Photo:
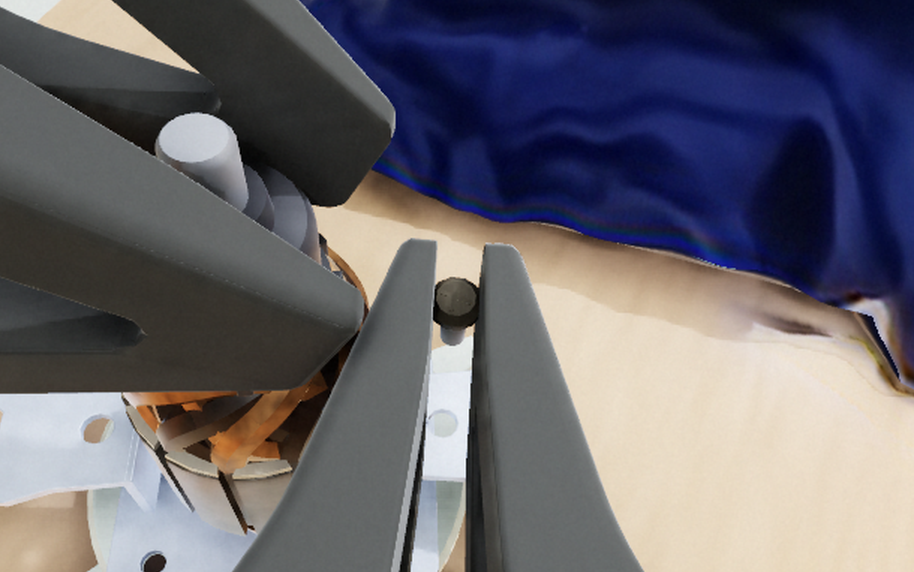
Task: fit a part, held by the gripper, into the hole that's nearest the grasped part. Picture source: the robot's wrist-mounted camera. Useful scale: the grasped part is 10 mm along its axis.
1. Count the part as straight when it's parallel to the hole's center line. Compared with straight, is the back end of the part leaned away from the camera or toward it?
Toward the camera

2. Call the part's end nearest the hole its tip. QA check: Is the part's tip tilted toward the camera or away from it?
The tip is tilted 7° away from the camera.

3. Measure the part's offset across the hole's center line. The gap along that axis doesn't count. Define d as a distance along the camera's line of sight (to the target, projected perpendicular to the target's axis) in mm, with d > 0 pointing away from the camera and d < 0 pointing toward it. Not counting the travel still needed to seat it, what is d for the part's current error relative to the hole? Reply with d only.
-1.7

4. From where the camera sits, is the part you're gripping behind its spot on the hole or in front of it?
In front
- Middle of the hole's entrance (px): [442, 423]
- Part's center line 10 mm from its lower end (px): [456, 297]
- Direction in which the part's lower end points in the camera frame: [-0.08, 0.43, 0.90]
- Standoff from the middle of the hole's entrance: 27.3 mm
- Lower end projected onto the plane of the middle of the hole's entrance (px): [438, 433]
